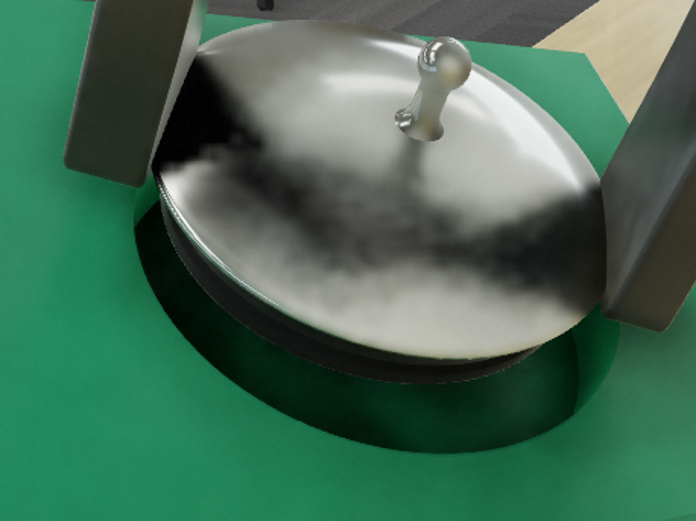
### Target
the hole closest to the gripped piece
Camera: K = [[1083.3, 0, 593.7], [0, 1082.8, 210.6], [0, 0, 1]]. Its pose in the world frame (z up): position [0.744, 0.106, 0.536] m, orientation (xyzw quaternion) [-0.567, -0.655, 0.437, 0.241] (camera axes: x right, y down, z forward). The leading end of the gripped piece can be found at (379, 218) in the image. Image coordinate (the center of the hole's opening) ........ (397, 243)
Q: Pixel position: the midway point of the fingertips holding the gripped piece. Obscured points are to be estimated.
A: (383, 220)
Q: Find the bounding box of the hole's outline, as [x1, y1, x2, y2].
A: [135, 83, 619, 452]
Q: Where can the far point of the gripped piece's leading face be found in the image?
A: (429, 110)
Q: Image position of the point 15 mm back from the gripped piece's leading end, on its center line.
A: (422, 116)
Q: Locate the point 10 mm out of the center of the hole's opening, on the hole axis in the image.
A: (427, 178)
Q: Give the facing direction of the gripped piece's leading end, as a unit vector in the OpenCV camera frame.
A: [-0.41, 0.70, 0.58]
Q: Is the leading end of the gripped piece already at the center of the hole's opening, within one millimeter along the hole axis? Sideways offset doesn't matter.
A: Yes
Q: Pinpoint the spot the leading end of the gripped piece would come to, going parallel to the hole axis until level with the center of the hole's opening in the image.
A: (378, 222)
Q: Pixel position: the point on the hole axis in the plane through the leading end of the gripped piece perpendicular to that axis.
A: (399, 239)
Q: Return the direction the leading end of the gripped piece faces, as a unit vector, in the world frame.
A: [0.00, -0.58, -0.81]
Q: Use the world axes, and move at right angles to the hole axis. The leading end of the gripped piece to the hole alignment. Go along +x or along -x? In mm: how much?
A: 1.6 mm +x
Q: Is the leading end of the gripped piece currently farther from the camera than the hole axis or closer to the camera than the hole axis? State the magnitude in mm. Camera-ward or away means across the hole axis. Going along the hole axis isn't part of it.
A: 2.0 mm farther
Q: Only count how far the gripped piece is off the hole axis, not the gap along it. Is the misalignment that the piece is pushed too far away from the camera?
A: Yes
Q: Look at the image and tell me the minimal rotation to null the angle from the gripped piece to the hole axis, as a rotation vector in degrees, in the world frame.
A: [-1, 0, 0]
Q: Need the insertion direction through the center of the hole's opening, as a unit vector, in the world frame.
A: [0.00, -0.59, -0.81]
